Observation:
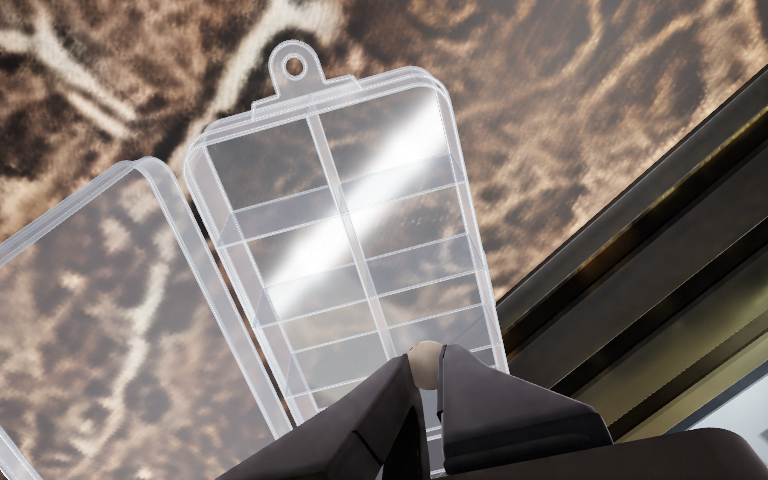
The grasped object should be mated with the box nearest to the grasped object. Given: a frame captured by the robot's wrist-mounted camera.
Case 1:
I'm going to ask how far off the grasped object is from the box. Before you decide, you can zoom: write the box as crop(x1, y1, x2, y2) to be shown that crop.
crop(310, 220, 570, 480)
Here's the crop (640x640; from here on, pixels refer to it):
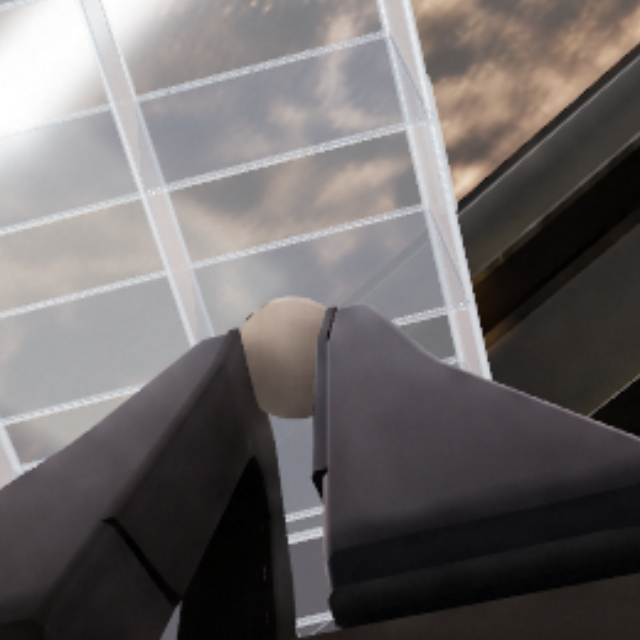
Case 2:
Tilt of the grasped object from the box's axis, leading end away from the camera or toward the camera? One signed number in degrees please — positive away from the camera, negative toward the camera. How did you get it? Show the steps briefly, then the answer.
If it were straight, the grasped object would be seen about 41° from end-on
It's seen about 12° from end-on
Its back end leans 41 - 12 = 29° toward the camera, so its leading end points away from the camera
Answer: 29
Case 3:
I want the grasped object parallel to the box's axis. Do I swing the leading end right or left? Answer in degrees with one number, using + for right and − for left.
-4
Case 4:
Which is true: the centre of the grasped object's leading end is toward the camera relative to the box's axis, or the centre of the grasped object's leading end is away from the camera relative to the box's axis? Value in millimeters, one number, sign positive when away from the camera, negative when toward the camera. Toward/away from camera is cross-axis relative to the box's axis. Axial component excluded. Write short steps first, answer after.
Leading end at [294, 352], box at [311, 250]
Gap along the axis ≈ 9.9 mm
Pushed straight in, it lands at [281, 293]
Its miss has a component of 35.6 px away from the camera
Scale that way ≈ 7.43 px/mm
Offset = 35.6 / 7.43 = 4.8 mm
Answer: 4.8
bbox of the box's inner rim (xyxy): [146, 123, 466, 367]
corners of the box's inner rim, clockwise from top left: [146, 196], [427, 123], [466, 301], [204, 367]
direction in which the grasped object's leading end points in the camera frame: [0.12, -0.01, 0.99]
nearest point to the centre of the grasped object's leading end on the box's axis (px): [325, 307]
